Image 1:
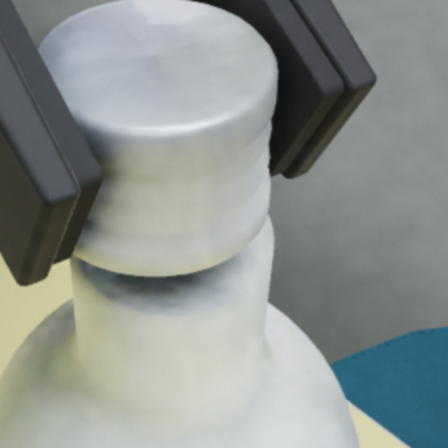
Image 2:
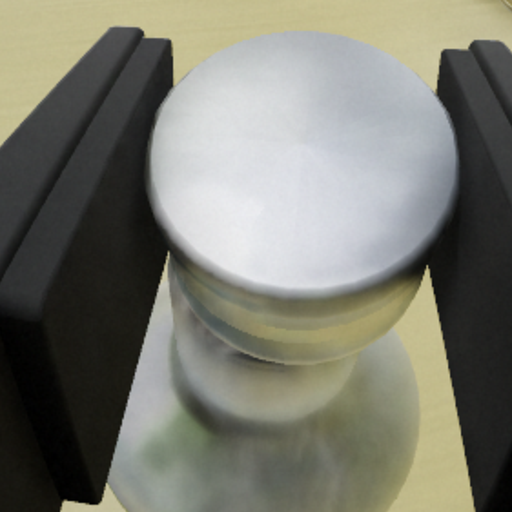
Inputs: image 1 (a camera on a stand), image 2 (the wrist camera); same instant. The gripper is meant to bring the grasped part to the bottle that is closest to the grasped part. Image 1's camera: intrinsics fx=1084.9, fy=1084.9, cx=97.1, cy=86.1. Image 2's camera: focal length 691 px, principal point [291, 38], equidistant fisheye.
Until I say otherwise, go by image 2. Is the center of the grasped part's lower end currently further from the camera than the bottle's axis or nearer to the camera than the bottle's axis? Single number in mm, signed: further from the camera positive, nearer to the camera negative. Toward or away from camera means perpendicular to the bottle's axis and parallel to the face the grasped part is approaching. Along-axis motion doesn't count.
-0.5
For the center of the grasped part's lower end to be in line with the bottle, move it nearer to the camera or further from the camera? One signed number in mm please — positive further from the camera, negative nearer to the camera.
0.5
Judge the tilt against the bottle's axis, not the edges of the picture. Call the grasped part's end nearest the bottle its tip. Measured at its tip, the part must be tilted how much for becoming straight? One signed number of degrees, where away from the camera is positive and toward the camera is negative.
-8°
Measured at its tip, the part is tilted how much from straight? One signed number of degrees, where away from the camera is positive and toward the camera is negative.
+8°
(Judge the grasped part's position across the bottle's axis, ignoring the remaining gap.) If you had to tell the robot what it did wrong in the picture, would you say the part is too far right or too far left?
I'd say it's too far right.
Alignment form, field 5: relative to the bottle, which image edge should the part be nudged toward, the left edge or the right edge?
Left edge
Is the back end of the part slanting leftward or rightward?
It slants leftward.
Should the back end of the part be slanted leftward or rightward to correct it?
It should be slanted rightward.
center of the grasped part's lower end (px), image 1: [154, 202]
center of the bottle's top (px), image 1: [170, 233]
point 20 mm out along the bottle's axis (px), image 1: [171, 125]
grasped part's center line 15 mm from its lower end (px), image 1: [153, 106]
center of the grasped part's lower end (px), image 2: [298, 247]
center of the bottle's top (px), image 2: [277, 268]
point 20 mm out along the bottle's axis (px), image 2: [291, 171]
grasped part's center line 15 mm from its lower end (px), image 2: [302, 184]
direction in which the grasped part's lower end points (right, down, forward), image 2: [-0.01, 0.66, 0.75]
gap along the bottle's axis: 6.6 mm
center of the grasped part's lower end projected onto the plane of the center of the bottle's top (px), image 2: [293, 274]
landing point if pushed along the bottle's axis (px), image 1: [154, 236]
